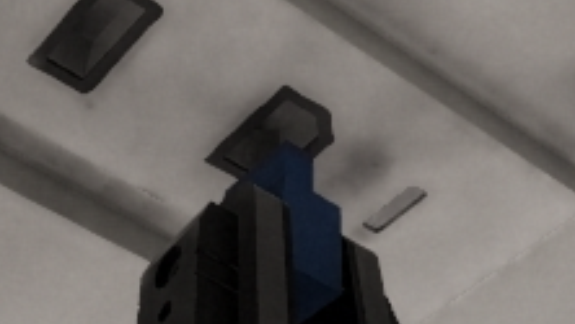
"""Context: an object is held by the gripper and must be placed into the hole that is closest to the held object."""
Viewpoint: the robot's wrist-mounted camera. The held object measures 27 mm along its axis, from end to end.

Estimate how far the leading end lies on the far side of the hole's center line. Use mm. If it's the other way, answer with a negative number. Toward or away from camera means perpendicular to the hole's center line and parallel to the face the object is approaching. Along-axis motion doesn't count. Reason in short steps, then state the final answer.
Leading end at (272, 176), hole at (275, 143)
Gap along the axis ≈ 8.1 mm
Pushed straight in, it lands at (274, 142)
Its miss has a component of 0.8 px nearer to the camera
Scale that way ≈ 4.15 px/mm
Offset = 0.8 / 4.15 = 0.2 mm
Answer: -0.2
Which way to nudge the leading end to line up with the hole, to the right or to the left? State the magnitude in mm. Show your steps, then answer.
Leading end at (272, 176), hole at (275, 143)
Gap along the axis ≈ 8.1 mm
Pushed straight in, it lands at (274, 142)
Its miss has a component of 1.3 px to the left
Scale that way ≈ 5.72 px/mm
Offset = 1.3 / 5.72 = 0.2 mm
Answer: 0.2 mm right
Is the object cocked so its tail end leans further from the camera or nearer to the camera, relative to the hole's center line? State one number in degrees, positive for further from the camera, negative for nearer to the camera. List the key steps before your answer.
If it were straight, the object would be seen about 46° from end-on
It's seen about 48° from end-on
Its tail end leans 48 - 46 = 2° further from the camera, so its leading end points nearer to the camera
Answer: 2
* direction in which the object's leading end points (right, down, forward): [0.02, -0.62, 0.79]
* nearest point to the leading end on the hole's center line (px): (273, 177)
